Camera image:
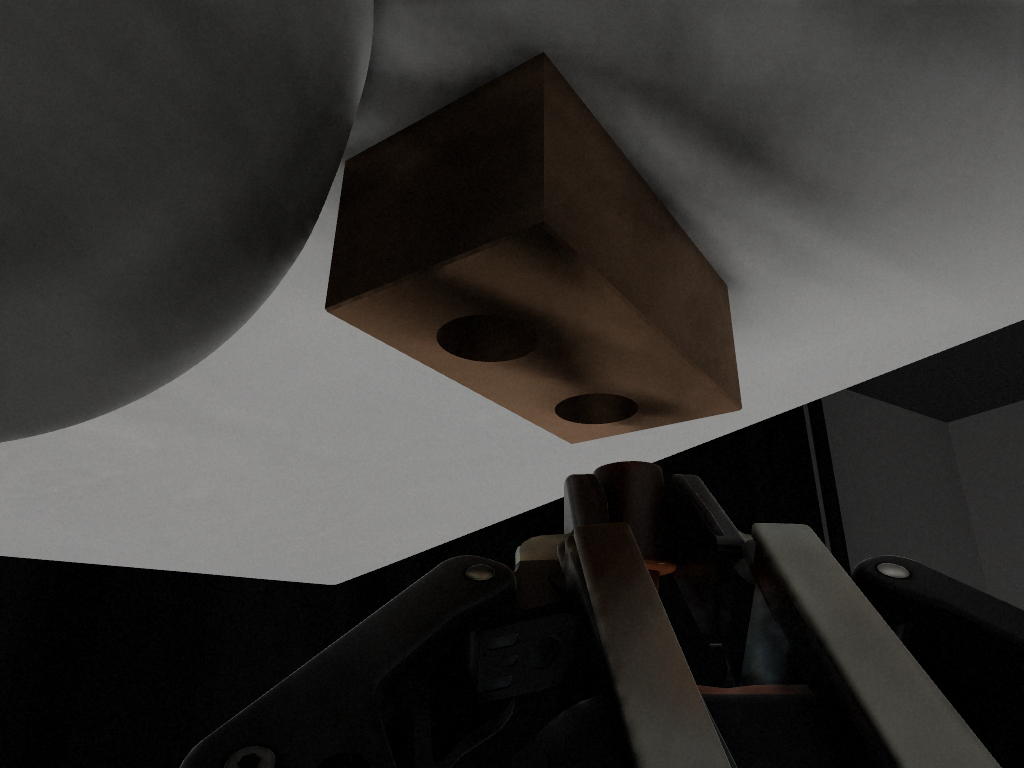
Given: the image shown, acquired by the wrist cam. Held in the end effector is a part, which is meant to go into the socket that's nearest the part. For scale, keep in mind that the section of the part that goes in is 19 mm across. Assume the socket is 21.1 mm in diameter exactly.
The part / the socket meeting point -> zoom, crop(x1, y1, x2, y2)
crop(500, 290, 750, 540)
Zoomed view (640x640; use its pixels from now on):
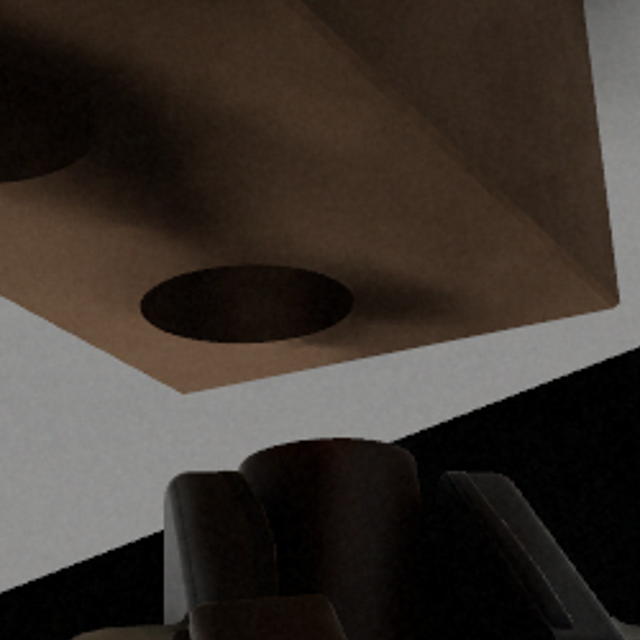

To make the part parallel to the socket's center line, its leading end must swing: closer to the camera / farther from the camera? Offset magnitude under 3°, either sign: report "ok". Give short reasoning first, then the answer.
Leading end at [325, 464]
10 mm back along its center line: [333, 566]
If it were straight, that would be at [330, 567]
The difference has a component of 0.1 px closer to the camera
At about 2.54 px/mm, that's 0.1 / 2.54 = 0.0 mm
Its back end leans asin(0.0 / 10) = 0° that way
So: ok

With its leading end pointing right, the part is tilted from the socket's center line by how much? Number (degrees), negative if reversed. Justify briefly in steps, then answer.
Leading end at [325, 464]
10 mm back along its center line: [333, 566]
If it were straight, that would be at [330, 567]
The difference has a component of 2.6 px right
At about 10.8 px/mm, that's 2.6 / 10.8 = 0.2 mm
Its back end leans asin(0.2 / 10) = 1° that way, so its leading end points left
So: -1

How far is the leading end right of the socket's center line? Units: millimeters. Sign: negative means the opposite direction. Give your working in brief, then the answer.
Leading end at [325, 464], socket at [246, 306]
Gap along the axis ≈ 15.8 mm
Pushed straight in, it lands at [318, 311]
Its miss has a component of 71.4 px right
Scale that way ≈ 10.17 px/mm
Offset = 71.4 / 10.17 = 7.0 mm
So: 7.0

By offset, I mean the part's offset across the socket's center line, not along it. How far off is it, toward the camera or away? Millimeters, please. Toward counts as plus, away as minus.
-2.0 mm

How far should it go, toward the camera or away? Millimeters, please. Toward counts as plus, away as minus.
+2.0 mm
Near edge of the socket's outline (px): [242, 264]
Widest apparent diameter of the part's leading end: 179 px
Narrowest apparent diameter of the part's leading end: 52 px
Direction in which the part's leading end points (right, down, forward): [-0.01, -0.91, 0.41]
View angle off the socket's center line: 68°
